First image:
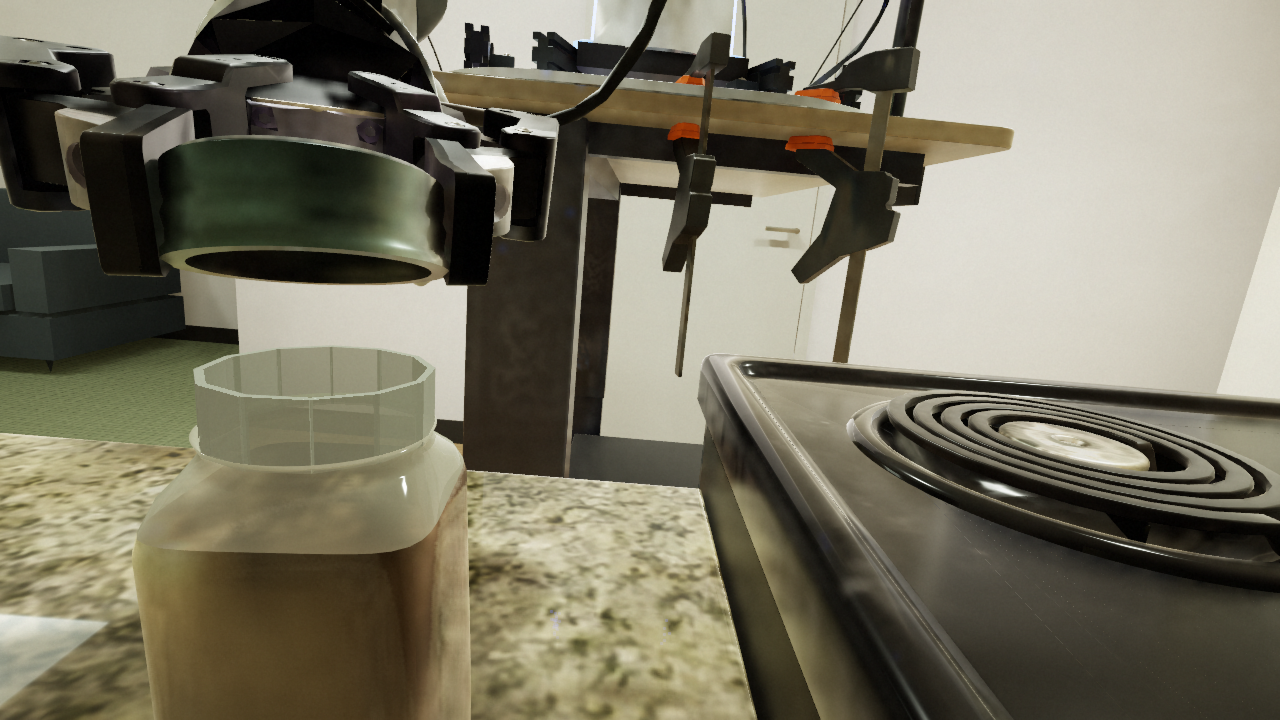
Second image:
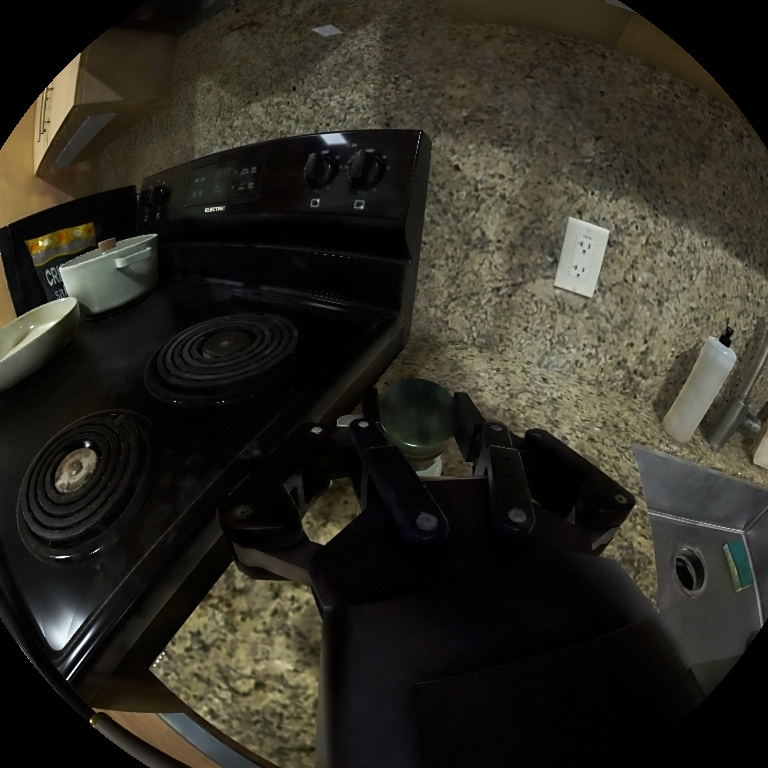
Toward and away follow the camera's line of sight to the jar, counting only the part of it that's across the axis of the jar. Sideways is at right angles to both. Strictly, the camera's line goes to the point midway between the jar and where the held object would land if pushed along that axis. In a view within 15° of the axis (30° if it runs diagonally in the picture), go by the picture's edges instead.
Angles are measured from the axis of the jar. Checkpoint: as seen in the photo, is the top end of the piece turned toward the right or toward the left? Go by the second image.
right

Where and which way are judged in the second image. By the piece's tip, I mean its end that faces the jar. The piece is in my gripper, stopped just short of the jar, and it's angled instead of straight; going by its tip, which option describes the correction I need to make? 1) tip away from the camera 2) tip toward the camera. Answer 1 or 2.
2

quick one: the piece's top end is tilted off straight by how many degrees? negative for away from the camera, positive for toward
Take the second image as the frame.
+13.7°

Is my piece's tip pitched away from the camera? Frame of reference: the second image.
Yes.
